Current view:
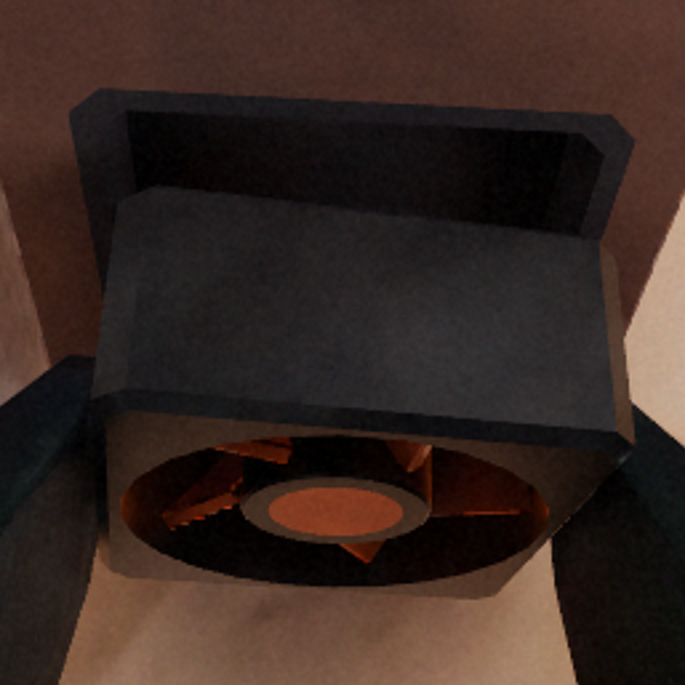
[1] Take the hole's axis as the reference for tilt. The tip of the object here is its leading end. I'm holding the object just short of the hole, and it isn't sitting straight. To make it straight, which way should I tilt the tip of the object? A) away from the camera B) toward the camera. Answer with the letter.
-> A
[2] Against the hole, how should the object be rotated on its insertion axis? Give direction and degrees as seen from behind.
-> Anticlockwise 6°
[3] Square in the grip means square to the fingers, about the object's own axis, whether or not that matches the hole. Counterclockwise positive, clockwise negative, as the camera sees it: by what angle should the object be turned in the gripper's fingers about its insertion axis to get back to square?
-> 6°
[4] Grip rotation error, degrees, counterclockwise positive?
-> -6°
